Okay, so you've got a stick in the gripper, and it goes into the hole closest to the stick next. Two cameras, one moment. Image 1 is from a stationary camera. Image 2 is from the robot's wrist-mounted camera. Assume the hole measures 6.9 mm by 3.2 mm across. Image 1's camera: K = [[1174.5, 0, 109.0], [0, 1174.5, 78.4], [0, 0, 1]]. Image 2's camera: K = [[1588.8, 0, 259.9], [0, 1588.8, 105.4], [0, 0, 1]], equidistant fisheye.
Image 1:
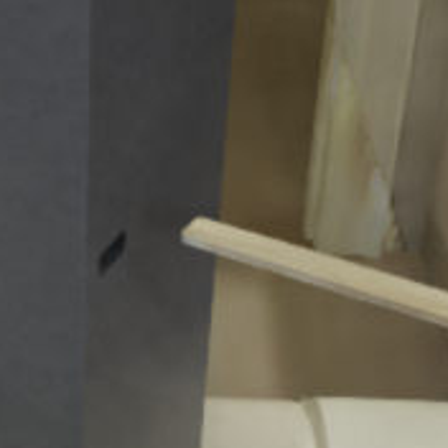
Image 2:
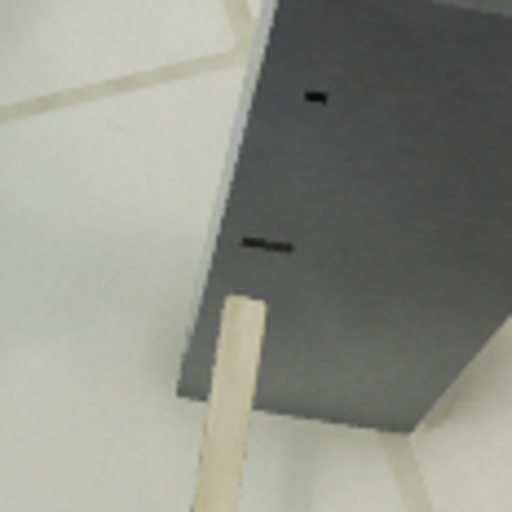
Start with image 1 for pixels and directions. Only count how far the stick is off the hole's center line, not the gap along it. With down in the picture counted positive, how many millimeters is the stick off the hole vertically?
-5.6 mm

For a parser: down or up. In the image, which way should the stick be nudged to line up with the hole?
down

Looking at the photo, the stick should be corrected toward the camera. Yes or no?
No
